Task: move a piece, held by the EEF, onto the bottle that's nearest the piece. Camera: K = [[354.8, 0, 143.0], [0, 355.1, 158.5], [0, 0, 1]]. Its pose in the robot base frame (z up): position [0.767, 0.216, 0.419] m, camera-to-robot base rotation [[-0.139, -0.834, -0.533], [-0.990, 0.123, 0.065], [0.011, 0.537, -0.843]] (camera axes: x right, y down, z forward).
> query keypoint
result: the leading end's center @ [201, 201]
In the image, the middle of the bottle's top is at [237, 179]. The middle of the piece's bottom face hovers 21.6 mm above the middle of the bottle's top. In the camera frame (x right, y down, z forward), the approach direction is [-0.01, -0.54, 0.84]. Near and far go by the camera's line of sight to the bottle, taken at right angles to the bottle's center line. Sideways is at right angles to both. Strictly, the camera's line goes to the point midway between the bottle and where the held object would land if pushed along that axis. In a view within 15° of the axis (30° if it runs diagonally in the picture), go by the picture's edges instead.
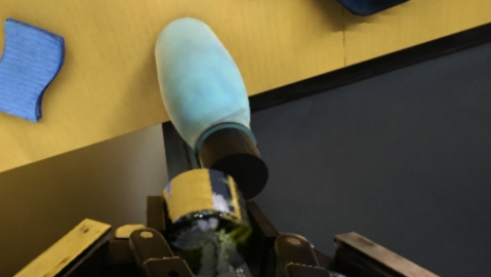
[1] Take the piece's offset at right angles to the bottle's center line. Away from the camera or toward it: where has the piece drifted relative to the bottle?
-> Toward it

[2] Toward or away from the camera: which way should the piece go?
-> Away from the camera

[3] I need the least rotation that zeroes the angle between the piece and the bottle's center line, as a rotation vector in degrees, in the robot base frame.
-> [4, 1, 0]

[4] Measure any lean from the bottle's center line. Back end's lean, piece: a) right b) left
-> b

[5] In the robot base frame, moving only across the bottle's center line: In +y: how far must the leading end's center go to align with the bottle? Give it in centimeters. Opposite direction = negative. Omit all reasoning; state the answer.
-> -2.20

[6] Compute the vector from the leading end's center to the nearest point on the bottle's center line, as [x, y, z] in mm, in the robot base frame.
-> [-6.2, -22.0, 0.0]

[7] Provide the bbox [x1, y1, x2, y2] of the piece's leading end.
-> [161, 168, 242, 229]

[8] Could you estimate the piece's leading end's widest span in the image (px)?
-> 82 px

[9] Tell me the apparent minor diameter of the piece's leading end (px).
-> 61 px

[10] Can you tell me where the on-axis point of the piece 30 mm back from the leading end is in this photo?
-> [207, 249]

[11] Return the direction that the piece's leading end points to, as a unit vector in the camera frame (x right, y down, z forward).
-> [0.05, -0.56, 0.83]

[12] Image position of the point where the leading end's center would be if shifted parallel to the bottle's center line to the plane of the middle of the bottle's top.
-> [195, 175]

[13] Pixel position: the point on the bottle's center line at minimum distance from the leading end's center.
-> [247, 205]
